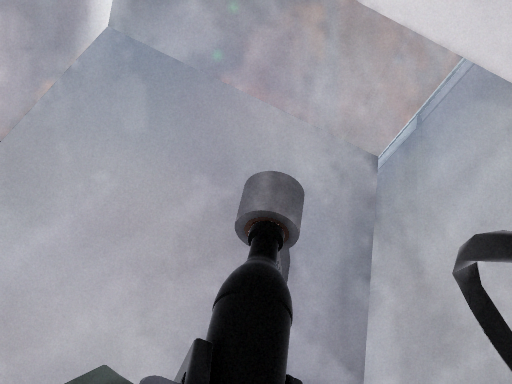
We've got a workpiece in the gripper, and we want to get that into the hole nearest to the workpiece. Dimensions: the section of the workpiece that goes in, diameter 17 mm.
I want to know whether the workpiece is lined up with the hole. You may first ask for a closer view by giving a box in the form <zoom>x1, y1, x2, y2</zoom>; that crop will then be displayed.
<zoom>170, 194, 360, 384</zoom>
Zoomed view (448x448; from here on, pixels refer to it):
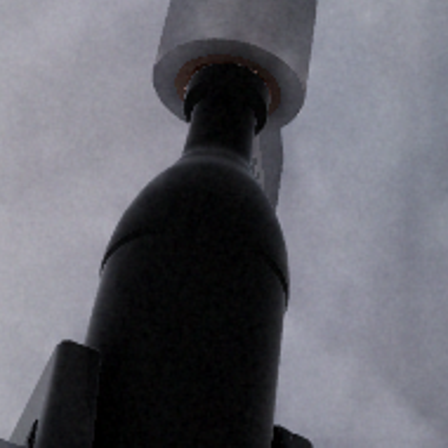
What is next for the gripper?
Tilt the workpiece's tail end 10° farther from the camera, pivoting on its leading end. Shift the workpiece 4.5 mm farther from the camera. Then guide it straight in.
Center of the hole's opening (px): (227, 89)
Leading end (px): (228, 92)
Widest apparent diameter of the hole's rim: 87 px
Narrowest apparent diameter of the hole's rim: 54 px
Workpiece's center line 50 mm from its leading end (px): (193, 289)
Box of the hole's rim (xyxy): [185, 61, 270, 117]
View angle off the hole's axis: 51°
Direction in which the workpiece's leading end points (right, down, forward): [0.14, -0.59, 0.80]
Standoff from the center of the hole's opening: 4.2 mm
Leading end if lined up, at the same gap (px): (224, 105)
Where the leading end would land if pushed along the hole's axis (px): (231, 76)
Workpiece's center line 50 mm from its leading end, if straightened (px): (186, 316)
